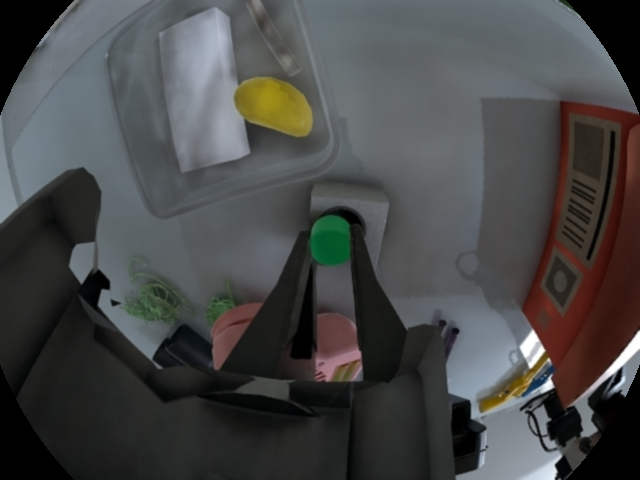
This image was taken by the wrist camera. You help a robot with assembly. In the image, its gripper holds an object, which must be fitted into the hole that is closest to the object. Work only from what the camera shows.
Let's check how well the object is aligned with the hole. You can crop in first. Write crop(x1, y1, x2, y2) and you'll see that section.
crop(290, 180, 390, 280)
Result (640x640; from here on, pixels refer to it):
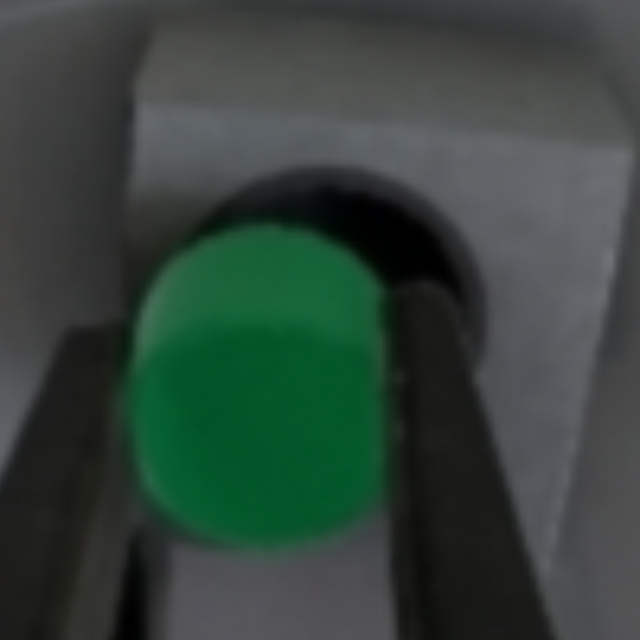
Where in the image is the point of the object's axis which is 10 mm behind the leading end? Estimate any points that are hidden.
(262, 421)
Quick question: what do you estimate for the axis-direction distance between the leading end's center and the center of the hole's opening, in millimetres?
4
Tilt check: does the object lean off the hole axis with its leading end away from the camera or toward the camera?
toward
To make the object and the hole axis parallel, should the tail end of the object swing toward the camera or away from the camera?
toward
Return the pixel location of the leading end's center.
(268, 344)
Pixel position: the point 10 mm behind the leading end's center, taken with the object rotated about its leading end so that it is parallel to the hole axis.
(263, 408)
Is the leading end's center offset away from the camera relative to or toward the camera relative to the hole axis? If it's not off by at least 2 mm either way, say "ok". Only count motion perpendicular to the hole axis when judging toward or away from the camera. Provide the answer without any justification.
ok
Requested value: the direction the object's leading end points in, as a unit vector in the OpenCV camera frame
[0.09, -0.59, 0.81]
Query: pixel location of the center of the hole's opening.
(326, 325)
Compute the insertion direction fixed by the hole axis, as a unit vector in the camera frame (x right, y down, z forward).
[0.08, -0.49, 0.87]
